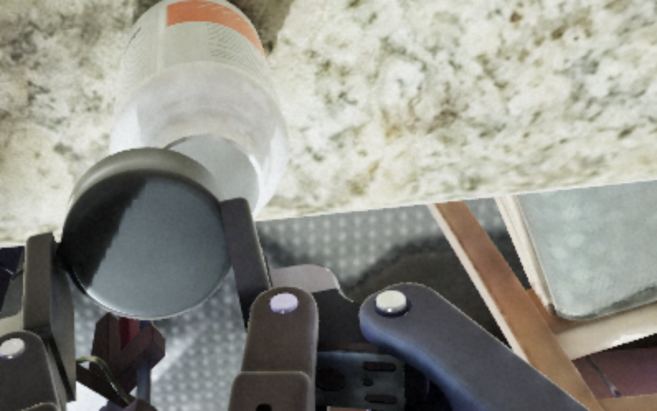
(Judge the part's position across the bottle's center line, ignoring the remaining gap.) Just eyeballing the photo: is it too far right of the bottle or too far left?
It's too far left.

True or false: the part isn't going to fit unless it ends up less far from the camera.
True

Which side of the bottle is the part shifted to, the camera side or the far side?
The far side, 1.0 mm.

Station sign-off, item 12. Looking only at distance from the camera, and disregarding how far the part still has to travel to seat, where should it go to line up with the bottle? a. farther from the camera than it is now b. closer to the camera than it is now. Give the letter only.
b
